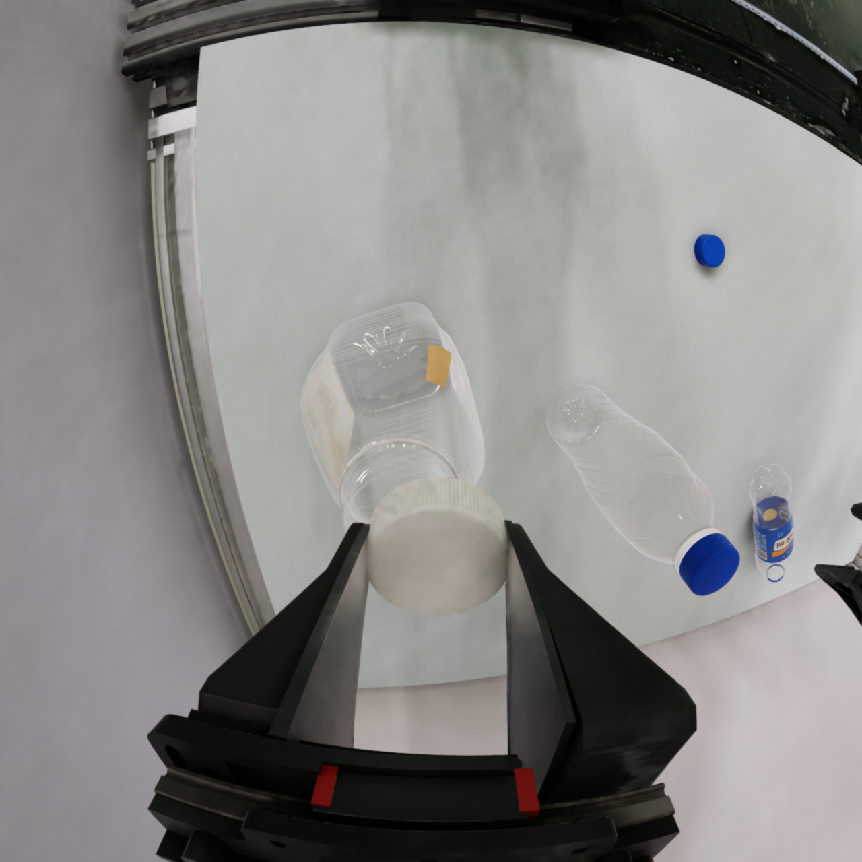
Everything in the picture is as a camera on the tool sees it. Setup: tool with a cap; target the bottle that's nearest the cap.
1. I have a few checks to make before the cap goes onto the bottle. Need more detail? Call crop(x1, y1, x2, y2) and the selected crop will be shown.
crop(270, 310, 620, 660)
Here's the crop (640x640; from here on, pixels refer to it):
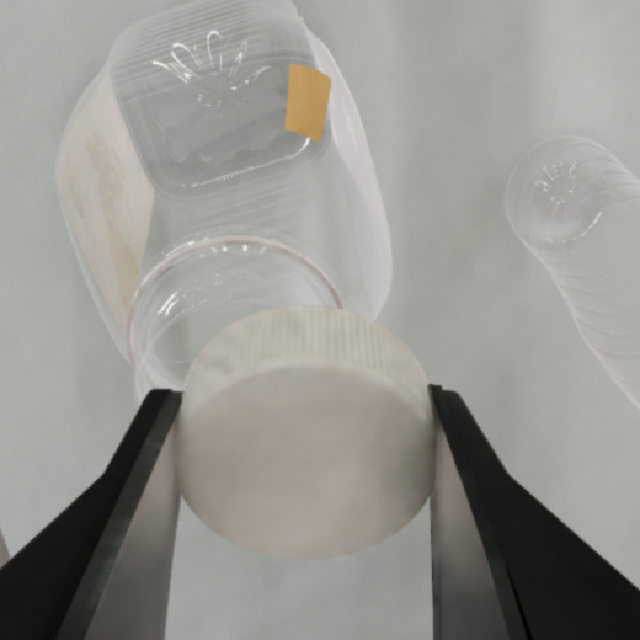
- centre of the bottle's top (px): (240, 387)
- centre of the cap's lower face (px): (306, 413)
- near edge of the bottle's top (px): (225, 295)
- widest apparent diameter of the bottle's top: 211 px
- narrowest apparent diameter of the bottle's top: 169 px
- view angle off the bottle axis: 35.8 deg
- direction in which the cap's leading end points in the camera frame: [0.02, -0.38, 0.92]
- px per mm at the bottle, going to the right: 5.7
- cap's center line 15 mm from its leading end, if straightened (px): (317, 470)
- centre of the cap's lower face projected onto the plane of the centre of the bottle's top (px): (302, 393)
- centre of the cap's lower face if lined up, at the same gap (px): (241, 406)
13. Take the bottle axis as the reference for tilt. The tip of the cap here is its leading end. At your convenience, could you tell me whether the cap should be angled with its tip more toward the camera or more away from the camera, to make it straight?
Toward
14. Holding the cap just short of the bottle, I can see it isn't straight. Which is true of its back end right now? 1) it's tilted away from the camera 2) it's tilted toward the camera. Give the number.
2
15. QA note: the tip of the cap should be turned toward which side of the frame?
Left
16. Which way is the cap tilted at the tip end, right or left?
Right
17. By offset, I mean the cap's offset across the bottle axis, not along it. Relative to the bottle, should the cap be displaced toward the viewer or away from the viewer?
Toward the viewer
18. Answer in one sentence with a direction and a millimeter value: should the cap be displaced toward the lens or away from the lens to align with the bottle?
It should be displaced 3 mm toward the lens.
